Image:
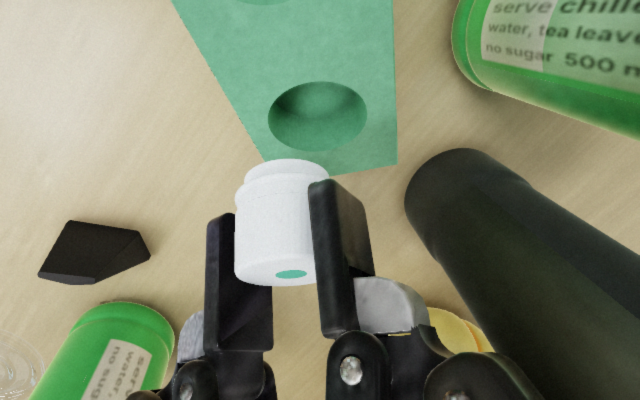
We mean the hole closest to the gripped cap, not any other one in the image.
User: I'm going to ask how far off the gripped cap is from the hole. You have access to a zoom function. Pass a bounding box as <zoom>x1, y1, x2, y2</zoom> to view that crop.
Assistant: <zoom>140, 30, 480, 370</zoom>
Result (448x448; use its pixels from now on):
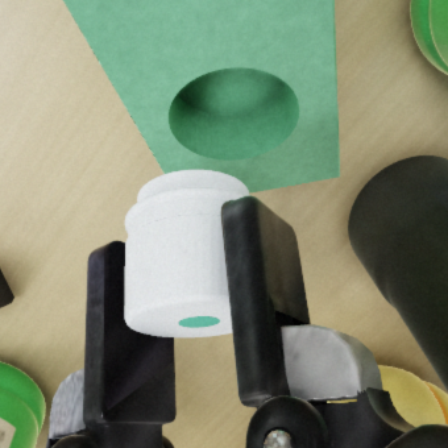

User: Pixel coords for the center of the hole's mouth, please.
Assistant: (234, 119)

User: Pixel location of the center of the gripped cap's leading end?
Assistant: (194, 199)

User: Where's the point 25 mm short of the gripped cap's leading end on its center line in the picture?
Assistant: (198, 304)

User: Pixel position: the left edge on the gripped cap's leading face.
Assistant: (138, 202)

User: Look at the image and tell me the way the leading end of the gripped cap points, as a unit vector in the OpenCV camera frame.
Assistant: [-0.08, -0.90, 0.44]

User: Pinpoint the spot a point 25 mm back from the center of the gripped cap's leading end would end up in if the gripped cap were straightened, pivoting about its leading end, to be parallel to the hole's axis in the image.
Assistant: (197, 301)

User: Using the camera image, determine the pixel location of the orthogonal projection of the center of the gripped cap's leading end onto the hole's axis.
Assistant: (241, 197)

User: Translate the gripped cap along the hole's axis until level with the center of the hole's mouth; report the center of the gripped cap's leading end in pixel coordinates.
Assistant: (191, 120)

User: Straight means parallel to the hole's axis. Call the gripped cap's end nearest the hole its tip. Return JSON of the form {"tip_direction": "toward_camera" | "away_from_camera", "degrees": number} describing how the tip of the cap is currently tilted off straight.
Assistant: {"tip_direction": "toward_camera", "degrees": 4}

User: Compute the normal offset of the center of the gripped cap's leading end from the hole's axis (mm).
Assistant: 11 mm
